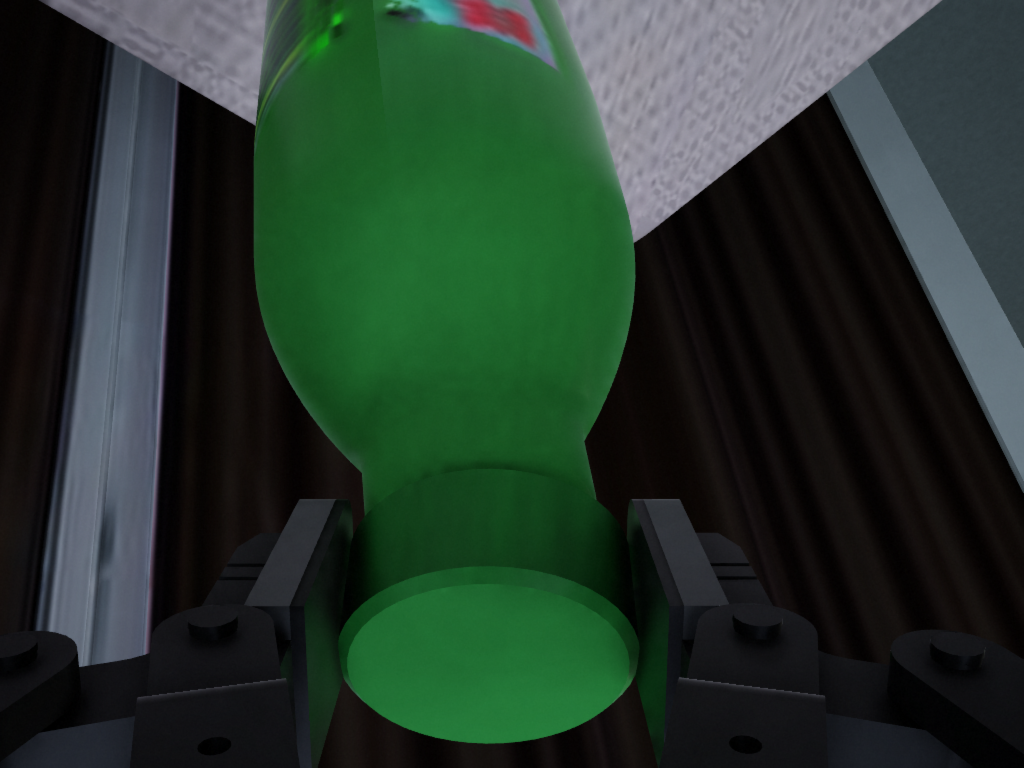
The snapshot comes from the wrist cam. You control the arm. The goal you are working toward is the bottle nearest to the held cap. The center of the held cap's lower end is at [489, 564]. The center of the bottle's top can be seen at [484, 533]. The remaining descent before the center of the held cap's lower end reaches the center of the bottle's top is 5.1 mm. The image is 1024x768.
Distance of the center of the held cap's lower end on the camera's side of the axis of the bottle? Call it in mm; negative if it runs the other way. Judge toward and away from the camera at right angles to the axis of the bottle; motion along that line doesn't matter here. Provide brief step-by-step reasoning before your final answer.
Leading end at [489, 564], bottle at [484, 533]
Gap along the axis ≈ 5.1 mm
Pushed straight on, it lands at [485, 533]
Its miss has a component of 1.0 px away from the camera
Scale that way ≈ 3.47 px/mm
Offset = 1.0 / 3.47 = 0.3 mm
So: -0.3

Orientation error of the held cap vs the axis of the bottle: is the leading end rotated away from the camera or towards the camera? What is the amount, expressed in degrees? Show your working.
Leading end at [489, 564]
10 mm back along its center line: [489, 622]
If it were straight, that would be at [499, 628]
The difference has a component of 5.6 px towards the camera
At about 3.2 px/mm, that's 5.6 / 3.2 = 1.7 mm
Its back end leans asin(1.7 / 10) = 10° that way, so its leading end points away from the camera
So: away, 10°

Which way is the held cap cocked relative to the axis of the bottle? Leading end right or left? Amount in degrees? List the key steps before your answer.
Leading end at [489, 564]
10 mm back along its center line: [489, 622]
If it were straight, that would be at [499, 628]
The difference has a component of 8.9 px left
At about 7.31 px/mm, that's 8.9 / 7.31 = 1.2 mm
Its back end leans asin(1.2 / 10) = 7° that way, so its leading end points right
So: right, 7°

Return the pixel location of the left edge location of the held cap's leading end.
[351, 571]

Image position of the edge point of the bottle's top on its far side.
[491, 586]

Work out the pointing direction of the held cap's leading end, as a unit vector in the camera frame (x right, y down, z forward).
[0.00, -0.68, 0.74]

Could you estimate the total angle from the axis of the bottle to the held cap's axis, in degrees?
12°
